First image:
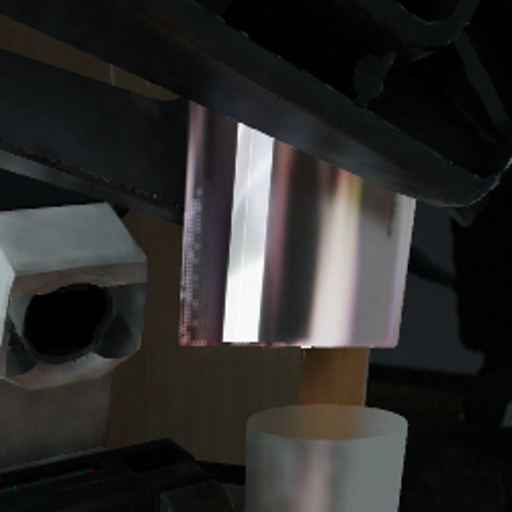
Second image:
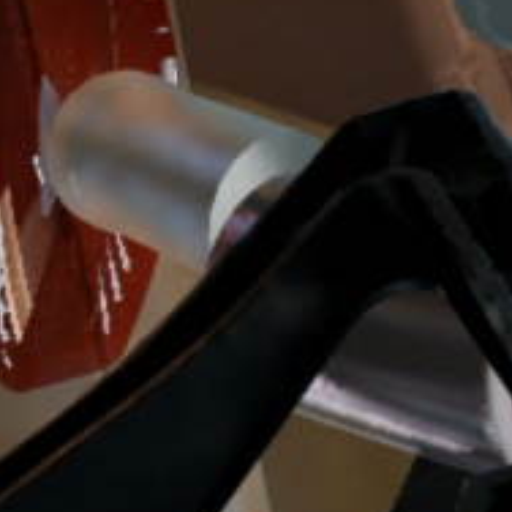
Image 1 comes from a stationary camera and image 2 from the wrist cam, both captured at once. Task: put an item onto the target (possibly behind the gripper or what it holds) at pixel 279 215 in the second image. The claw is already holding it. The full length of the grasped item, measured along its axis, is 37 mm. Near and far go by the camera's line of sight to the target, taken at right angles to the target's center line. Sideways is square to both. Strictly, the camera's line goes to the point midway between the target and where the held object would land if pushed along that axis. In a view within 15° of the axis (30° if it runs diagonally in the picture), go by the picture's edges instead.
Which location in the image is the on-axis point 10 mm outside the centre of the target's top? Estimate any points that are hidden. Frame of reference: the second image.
(340, 241)

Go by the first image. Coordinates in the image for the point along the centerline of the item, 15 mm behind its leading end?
(295, 195)

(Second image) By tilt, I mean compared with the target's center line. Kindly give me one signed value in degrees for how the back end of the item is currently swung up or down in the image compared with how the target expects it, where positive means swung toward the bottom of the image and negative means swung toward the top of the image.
-8°

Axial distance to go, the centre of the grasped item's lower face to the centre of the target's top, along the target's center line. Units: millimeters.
9.1 mm

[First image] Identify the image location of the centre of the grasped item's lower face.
(283, 346)

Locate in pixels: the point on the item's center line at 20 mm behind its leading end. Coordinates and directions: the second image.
(439, 320)

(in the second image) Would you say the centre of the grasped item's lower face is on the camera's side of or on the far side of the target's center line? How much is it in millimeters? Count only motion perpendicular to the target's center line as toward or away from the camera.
camera's side, 2.5 mm

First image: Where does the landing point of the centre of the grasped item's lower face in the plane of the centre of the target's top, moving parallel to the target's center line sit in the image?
(280, 428)

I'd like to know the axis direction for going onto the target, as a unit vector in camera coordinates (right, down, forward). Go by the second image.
[-0.66, -0.17, 0.73]

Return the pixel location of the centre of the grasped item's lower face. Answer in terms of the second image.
(294, 285)

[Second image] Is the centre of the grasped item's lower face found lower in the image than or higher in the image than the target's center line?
lower

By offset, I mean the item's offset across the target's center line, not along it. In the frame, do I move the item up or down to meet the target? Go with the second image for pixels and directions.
up

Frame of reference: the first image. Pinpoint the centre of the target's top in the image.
(324, 419)

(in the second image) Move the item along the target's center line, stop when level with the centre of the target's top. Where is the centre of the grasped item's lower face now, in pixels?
(239, 259)

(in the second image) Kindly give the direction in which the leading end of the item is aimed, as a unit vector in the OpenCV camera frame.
[-0.69, -0.03, 0.72]

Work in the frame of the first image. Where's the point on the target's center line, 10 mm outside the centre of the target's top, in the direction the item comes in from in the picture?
(329, 332)

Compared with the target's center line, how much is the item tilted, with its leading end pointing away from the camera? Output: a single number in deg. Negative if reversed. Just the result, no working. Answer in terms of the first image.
-8

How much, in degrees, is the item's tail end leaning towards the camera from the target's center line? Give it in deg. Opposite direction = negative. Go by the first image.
-8

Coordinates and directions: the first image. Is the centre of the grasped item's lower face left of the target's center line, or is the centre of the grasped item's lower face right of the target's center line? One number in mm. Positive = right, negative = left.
-4.8

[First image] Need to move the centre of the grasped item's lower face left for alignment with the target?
no
